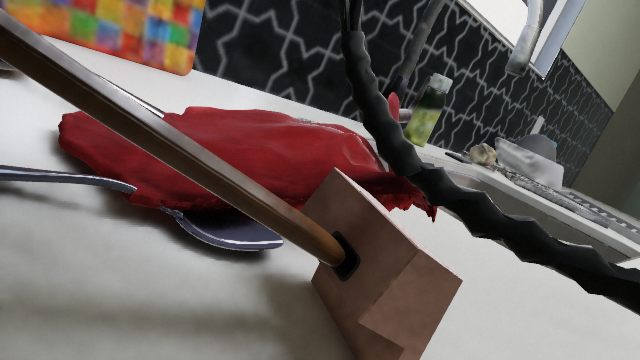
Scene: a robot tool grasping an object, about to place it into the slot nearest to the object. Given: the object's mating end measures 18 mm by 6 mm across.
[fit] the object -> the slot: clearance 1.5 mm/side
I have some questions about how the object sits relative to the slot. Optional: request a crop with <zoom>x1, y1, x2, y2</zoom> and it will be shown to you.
<zoom>210, 100, 410, 300</zoom>
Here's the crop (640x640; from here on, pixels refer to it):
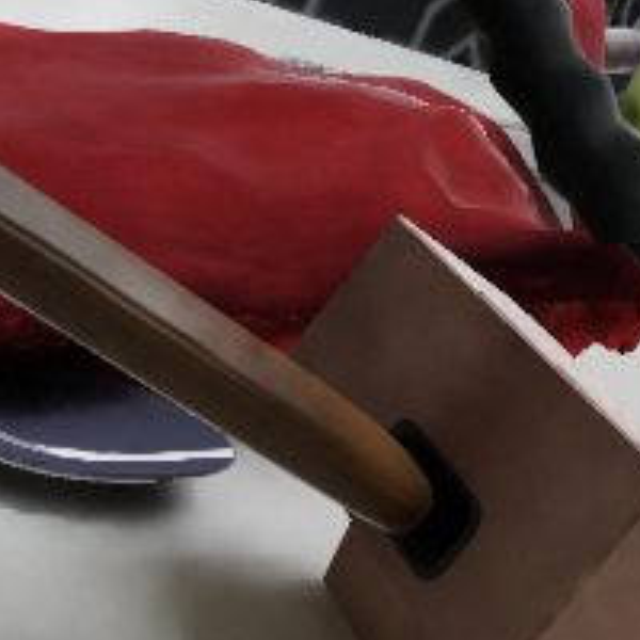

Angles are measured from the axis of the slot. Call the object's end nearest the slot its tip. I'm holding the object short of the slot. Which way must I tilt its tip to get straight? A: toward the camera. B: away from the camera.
A

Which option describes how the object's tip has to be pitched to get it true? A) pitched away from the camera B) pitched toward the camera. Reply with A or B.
B

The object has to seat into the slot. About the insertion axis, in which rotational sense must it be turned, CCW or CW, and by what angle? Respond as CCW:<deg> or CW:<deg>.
CCW:5

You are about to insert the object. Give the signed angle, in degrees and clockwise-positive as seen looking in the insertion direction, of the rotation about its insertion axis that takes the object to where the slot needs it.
-5°

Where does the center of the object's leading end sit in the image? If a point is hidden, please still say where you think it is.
[414, 497]

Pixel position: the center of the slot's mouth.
[415, 495]

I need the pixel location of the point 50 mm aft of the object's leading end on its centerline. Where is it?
[75, 270]

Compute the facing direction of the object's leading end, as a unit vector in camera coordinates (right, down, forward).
[0.66, 0.51, 0.55]

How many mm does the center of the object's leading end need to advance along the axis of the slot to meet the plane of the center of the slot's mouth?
0 mm

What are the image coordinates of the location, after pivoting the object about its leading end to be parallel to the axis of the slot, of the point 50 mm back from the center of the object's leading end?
[56, 267]

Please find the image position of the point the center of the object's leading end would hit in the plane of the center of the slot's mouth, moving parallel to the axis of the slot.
[414, 498]

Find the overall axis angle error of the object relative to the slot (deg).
5 deg
